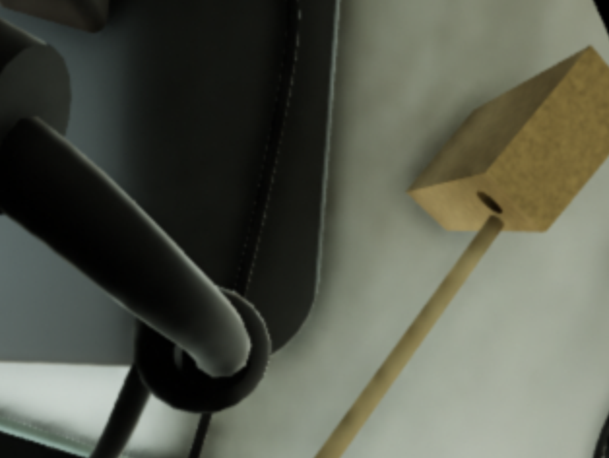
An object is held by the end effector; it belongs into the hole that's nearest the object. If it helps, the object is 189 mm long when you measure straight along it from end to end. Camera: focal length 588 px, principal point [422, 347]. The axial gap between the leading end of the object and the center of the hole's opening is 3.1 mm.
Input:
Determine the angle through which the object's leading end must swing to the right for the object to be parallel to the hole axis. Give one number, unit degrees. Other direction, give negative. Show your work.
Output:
Leading end at [496, 221]
50 mm back along its center line: [375, 390]
If it were straight, that would be at [364, 381]
The difference has a component of 13.1 px to the right
At about 4.3 px/mm, that's 13.1 / 4.3 = 3.0 mm
Its back end leans asin(3.0 / 50) = 3° that way, so its leading end points to the left
Final answer: +3

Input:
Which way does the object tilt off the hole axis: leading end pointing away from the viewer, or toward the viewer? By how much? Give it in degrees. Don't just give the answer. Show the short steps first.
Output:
If it were straight, the object would be seen about 75° from end-on
It's seen about 65° from end-on
Its back end leans 75 - 65 = 10° toward the viewer, so its leading end points away from the viewer
Final answer: Away, 10 deg

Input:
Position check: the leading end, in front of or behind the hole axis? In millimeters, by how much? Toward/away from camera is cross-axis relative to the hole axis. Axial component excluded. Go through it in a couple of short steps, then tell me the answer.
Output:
Leading end at [496, 221], hole at [489, 202]
Gap along the axis ≈ 3.1 mm
Pushed straight in, it lands at [504, 211]
Its miss has a component of 3.3 px toward the viewer
Scale that way ≈ 1.15 px/mm
Offset = 3.3 / 1.15 = 2.9 mm
Final answer: In front, 2.9 mm

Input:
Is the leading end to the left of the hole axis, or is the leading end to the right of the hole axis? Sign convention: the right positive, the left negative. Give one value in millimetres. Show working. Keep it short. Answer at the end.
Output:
Leading end at [496, 221], hole at [489, 202]
Gap along the axis ≈ 3.1 mm
Pushed straight in, it lands at [504, 211]
Its miss has a component of 17.7 px to the right
Scale that way ≈ 4.11 px/mm
Offset = 17.7 / 4.11 = 4.3 mm
Final answer: +4.3

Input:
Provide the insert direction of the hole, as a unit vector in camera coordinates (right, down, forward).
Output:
[0.64, -0.77, 0.02]

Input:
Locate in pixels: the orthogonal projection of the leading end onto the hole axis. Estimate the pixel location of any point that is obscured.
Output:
[481, 212]
